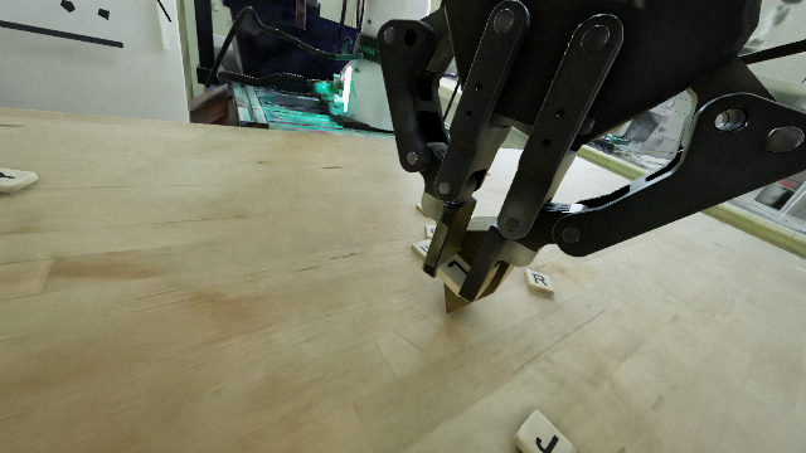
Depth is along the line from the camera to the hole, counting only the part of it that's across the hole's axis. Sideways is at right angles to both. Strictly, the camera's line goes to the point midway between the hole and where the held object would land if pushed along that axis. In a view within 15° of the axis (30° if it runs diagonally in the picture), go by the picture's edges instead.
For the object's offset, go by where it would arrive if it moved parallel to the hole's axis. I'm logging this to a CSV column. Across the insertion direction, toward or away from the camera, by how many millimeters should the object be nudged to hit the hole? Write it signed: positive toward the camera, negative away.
4.4
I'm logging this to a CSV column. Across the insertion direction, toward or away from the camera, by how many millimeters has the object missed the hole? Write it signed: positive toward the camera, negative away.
-4.4
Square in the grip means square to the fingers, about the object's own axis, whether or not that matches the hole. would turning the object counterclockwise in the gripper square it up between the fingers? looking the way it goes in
yes
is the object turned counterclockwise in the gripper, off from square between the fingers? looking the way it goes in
no
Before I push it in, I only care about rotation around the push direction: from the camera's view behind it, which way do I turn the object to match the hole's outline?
Counterclockwise
